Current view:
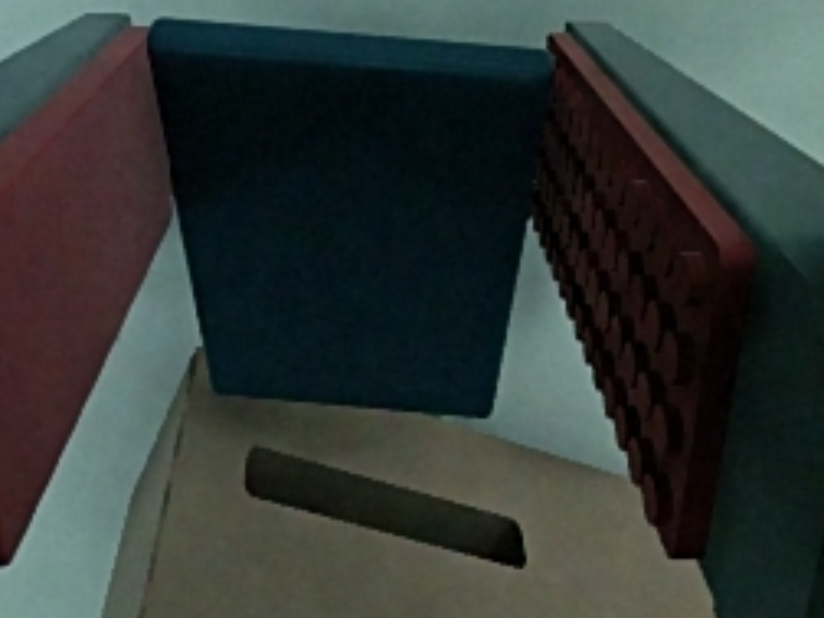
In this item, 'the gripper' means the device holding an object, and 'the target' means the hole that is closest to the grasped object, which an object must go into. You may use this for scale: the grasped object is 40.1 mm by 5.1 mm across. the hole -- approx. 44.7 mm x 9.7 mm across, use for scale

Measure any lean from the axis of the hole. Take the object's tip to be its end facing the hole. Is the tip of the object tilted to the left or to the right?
The tip is tilted to the right.
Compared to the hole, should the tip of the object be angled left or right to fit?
Left.
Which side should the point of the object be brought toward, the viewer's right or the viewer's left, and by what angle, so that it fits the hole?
The viewer's left, 14.5°
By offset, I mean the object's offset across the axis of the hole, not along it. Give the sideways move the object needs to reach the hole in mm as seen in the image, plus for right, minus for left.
+13 mm
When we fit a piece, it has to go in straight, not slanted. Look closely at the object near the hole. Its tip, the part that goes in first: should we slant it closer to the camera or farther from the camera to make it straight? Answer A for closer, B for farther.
A
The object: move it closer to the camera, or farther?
Closer
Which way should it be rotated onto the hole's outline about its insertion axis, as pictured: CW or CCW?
CCW
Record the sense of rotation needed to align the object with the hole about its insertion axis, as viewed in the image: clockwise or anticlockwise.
anticlockwise
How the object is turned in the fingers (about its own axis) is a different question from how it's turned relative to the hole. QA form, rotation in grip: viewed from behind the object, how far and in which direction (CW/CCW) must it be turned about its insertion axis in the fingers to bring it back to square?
6.3° CCW
